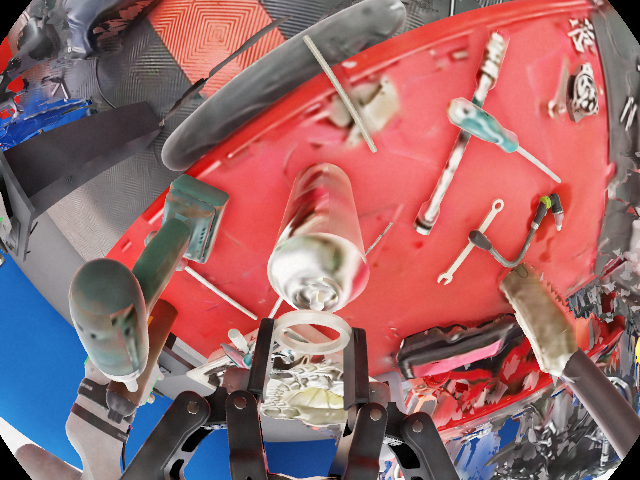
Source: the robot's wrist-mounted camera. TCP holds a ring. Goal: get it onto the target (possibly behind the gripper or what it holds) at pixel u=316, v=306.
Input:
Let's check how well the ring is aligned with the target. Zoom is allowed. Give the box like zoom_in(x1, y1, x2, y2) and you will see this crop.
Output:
zoom_in(260, 260, 370, 370)
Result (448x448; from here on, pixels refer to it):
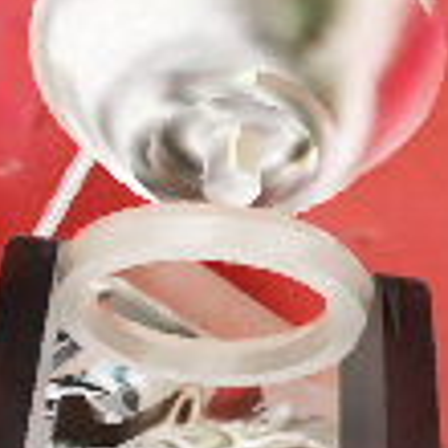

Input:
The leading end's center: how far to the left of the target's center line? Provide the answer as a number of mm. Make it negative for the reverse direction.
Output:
1.9

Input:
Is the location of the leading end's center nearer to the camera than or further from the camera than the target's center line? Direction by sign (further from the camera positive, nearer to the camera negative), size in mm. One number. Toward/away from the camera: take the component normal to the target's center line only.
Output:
-2.5

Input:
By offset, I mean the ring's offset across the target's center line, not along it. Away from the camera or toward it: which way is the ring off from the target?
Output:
toward

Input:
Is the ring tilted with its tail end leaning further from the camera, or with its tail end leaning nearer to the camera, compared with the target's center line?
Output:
further

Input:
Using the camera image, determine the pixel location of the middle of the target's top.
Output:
(231, 188)

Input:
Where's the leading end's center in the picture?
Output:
(211, 285)

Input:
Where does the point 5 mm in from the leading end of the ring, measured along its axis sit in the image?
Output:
(208, 320)

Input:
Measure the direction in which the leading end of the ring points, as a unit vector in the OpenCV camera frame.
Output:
[0.05, -0.65, 0.76]

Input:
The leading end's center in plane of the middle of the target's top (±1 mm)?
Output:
no

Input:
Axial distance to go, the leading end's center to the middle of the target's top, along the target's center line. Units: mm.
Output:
18.8 mm

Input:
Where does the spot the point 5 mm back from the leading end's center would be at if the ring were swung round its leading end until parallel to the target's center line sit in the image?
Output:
(209, 317)

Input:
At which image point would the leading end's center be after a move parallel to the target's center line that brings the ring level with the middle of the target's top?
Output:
(217, 175)

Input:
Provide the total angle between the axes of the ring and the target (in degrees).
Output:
7°
